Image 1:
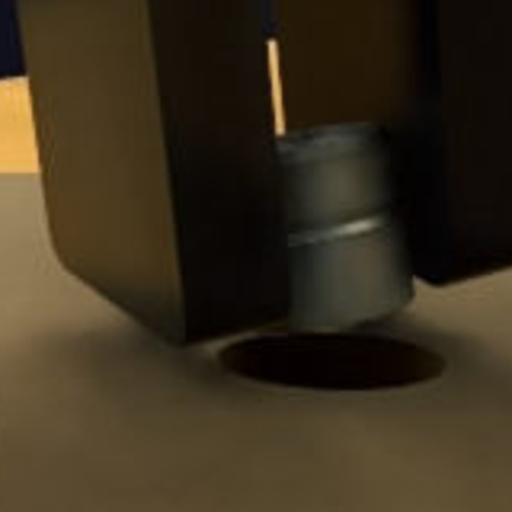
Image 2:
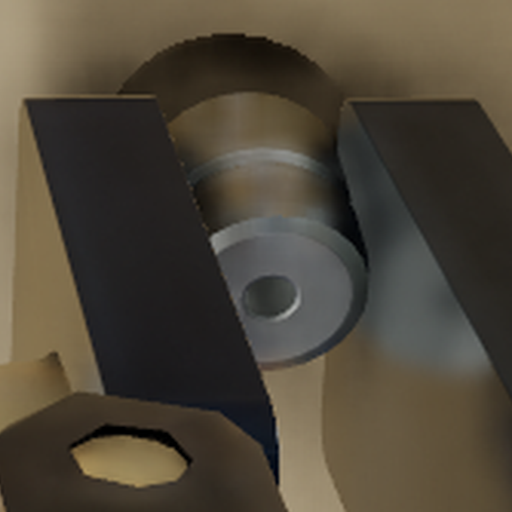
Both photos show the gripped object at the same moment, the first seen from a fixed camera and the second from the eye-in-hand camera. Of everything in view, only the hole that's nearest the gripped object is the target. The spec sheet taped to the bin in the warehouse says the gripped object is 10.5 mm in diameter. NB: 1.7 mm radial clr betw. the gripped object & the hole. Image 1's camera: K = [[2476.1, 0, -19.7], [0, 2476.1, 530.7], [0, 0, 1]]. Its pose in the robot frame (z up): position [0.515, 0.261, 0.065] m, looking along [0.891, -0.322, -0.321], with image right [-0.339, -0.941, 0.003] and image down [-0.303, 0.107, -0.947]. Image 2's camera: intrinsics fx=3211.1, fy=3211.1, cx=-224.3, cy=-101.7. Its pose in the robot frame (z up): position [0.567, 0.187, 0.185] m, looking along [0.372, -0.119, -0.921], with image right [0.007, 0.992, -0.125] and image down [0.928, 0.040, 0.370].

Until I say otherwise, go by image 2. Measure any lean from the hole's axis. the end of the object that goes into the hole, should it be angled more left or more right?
right
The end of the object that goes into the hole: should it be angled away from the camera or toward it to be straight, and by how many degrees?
Away from the camera, 10.3°
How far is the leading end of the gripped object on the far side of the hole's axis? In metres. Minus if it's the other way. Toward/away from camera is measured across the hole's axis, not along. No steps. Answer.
0.000
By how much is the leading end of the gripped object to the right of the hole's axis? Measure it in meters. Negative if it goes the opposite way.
0.000
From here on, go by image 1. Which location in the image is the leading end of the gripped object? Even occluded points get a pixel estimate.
(328, 316)
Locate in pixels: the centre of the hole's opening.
(331, 360)
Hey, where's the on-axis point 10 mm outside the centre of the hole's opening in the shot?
(339, 197)
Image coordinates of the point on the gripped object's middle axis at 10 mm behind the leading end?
(301, 151)
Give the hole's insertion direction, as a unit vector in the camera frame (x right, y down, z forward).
[0.00, 0.95, 0.32]
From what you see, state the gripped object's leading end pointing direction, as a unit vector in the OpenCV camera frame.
[0.19, 0.96, 0.21]
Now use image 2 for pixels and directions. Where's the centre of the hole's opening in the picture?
(230, 150)
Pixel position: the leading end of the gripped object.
(239, 169)
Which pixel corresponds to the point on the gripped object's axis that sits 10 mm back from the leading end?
(268, 287)
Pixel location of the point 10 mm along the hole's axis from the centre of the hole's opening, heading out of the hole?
(231, 236)
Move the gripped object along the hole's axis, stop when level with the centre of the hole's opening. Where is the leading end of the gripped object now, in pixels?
(239, 146)
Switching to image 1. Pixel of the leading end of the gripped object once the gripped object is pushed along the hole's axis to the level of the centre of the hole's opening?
(326, 361)
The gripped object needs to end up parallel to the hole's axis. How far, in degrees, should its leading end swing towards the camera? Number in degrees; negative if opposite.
-4.8
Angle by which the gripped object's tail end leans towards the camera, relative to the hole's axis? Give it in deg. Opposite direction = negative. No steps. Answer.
-4.8
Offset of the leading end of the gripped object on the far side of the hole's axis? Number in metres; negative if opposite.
0.000
